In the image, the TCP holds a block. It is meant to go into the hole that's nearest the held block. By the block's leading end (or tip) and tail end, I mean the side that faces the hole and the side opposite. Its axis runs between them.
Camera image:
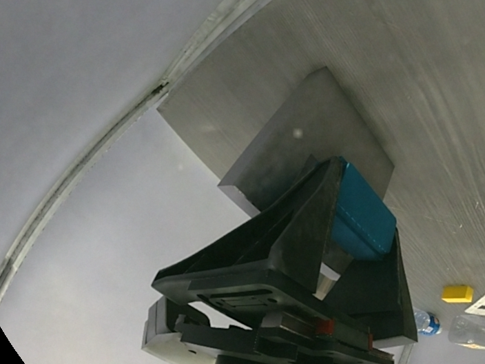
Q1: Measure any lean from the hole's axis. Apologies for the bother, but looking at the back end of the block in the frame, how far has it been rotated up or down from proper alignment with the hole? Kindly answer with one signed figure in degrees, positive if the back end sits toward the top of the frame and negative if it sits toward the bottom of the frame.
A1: +5.0°

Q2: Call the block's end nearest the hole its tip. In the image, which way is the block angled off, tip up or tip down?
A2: Tip down

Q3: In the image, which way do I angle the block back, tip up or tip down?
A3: Tip up

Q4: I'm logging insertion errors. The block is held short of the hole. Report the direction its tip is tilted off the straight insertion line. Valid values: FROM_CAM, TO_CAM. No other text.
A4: TO_CAM

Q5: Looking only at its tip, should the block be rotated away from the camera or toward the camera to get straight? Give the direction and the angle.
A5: Away from the camera, 2.2°

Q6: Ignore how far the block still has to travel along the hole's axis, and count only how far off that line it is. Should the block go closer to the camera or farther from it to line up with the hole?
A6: Farther

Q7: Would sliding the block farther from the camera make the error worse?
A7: No

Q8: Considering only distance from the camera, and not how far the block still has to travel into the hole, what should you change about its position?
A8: Move it farther from the camera

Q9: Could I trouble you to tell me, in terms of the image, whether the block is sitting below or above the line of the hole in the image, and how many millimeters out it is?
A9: Below, 4.5 mm

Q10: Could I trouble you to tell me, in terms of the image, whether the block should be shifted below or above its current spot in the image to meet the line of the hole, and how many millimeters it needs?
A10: Above, 4.5 mm

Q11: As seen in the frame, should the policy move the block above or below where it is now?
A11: Above
